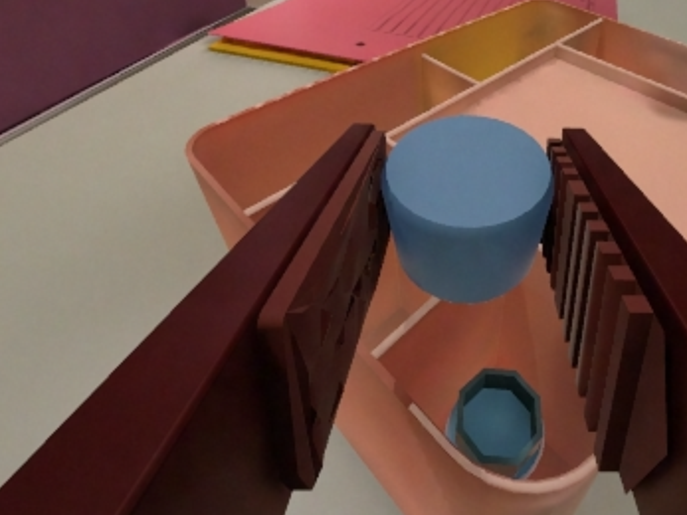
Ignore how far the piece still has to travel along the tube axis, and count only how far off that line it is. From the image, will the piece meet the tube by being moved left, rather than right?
No
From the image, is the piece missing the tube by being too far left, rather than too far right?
Yes
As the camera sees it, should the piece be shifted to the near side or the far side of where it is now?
the near side
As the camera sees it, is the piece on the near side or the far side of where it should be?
the far side
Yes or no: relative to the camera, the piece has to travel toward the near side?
Yes
